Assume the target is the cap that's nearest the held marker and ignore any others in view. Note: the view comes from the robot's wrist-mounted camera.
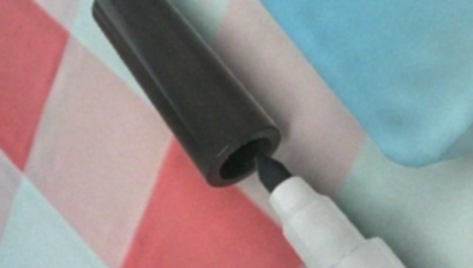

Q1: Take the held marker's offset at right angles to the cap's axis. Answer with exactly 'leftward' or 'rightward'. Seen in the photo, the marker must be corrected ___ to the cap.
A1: leftward
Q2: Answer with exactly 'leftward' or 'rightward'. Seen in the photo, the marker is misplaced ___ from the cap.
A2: rightward
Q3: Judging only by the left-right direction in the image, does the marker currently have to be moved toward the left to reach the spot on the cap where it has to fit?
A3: Yes
